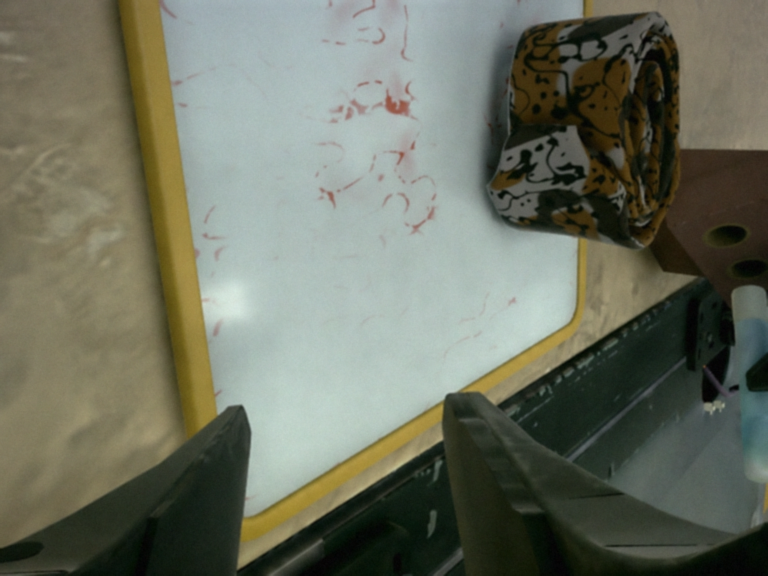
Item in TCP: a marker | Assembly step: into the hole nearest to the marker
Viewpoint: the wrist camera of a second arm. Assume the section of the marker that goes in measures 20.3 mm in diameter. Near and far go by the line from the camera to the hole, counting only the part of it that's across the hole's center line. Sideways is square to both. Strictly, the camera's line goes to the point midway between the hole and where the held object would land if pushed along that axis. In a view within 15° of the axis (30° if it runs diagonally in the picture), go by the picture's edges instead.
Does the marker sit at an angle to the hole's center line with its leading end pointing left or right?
Right
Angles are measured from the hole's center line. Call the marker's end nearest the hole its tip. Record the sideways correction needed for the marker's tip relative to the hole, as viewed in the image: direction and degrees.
Left, 3.6°
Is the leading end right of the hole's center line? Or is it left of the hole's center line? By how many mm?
Left, 2 mm
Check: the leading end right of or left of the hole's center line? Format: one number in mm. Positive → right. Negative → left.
-2
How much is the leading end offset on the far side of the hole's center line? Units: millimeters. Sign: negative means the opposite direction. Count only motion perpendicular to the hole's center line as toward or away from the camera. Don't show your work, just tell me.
-2
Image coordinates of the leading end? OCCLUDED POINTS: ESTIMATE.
(748, 291)
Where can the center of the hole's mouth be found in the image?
(748, 268)
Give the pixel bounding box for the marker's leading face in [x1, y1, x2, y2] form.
[731, 284, 765, 299]
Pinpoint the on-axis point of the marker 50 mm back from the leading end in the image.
(754, 359)
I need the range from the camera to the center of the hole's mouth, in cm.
53.2 cm
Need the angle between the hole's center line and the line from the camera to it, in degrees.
59.4 degrees
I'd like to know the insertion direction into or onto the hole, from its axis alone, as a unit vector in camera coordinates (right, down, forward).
[0.11, -0.86, 0.49]
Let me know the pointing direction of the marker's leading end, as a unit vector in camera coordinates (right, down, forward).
[0.18, -0.86, 0.48]
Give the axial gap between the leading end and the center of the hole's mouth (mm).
19 mm
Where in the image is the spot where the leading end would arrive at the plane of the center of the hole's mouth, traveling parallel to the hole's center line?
(744, 268)
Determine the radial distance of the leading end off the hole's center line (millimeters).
3 mm
